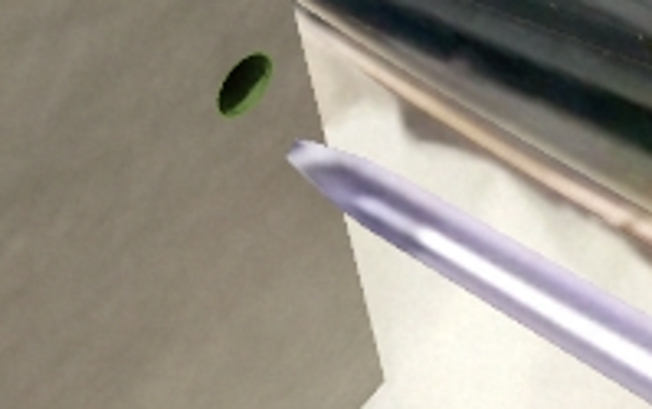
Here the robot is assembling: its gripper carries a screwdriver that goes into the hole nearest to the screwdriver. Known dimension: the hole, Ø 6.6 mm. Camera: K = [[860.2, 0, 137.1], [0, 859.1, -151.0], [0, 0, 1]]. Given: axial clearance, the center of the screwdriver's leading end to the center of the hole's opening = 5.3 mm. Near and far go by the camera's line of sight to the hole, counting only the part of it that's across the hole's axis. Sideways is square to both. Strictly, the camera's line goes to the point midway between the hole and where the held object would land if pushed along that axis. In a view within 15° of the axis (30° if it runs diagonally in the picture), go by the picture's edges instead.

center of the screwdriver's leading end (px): (293, 149)
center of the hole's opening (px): (245, 85)
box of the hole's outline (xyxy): [217, 53, 271, 116]
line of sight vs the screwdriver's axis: 74°
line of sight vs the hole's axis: 59°
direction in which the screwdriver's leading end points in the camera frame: [-0.77, -0.32, 0.55]
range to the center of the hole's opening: 8.2 cm
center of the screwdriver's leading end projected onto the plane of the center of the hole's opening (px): (253, 114)
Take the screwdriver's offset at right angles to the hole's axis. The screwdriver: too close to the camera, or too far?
Too far
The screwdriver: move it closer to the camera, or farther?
Closer
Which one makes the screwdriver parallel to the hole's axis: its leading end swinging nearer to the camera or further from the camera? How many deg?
11° further
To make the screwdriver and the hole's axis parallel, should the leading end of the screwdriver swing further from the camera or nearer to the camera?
further
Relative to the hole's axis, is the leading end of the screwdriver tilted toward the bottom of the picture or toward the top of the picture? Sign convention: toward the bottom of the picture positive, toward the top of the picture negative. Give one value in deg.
10
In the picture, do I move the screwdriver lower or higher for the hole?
Move it higher in the picture.
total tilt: 14°
